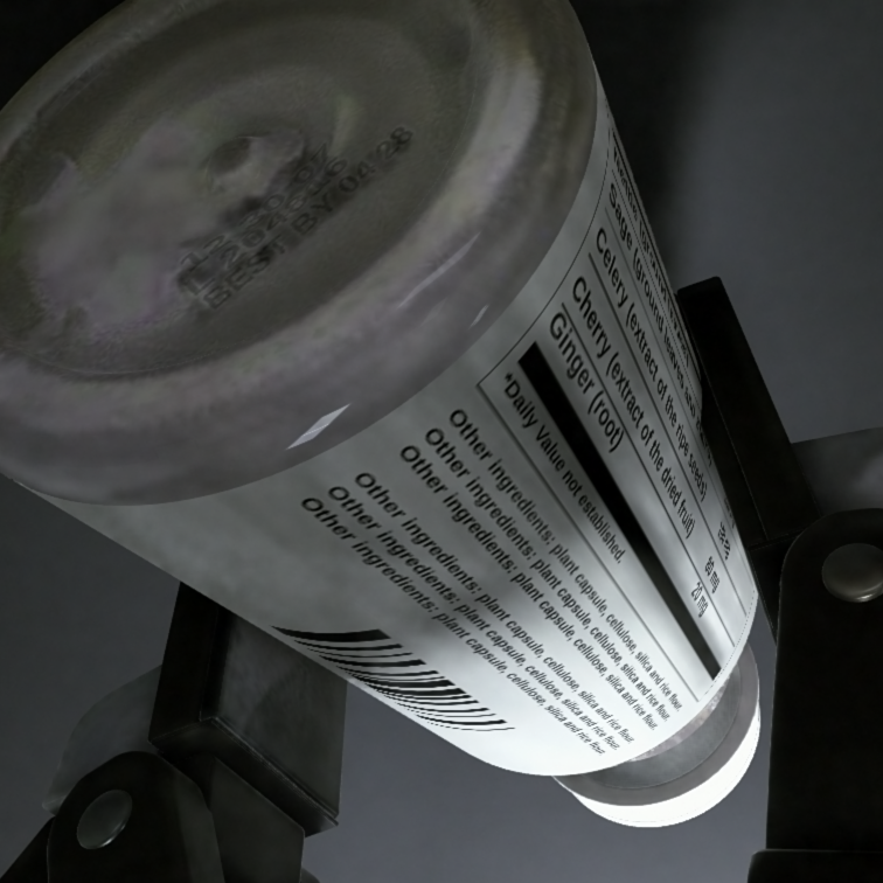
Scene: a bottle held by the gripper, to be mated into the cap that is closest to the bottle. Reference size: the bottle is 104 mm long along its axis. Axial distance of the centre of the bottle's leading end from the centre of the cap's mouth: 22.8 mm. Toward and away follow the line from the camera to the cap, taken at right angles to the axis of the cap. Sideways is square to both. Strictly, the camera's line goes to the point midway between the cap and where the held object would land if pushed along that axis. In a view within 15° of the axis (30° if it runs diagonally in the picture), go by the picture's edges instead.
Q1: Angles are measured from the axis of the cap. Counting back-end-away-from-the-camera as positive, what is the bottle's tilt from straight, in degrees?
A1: -9.8 degrees
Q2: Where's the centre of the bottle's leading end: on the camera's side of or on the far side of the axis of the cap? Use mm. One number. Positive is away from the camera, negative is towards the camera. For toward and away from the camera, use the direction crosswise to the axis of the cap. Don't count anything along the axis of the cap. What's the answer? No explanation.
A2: -5.1
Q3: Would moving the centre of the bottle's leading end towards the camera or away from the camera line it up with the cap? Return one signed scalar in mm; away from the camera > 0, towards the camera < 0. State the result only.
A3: 5.1
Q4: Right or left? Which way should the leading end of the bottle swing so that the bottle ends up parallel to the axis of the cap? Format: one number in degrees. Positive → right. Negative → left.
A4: -5.4
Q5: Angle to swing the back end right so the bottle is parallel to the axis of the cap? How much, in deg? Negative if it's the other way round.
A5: 5.4
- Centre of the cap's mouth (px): [638, 688]
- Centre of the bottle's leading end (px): [620, 644]
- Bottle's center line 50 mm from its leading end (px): [506, 499]
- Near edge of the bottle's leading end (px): [670, 748]
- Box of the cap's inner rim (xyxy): [540, 600, 740, 788]
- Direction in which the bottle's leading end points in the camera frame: [0.28, 0.48, 0.83]
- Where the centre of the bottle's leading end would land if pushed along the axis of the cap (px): [651, 712]
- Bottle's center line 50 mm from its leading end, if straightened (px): [520, 428]
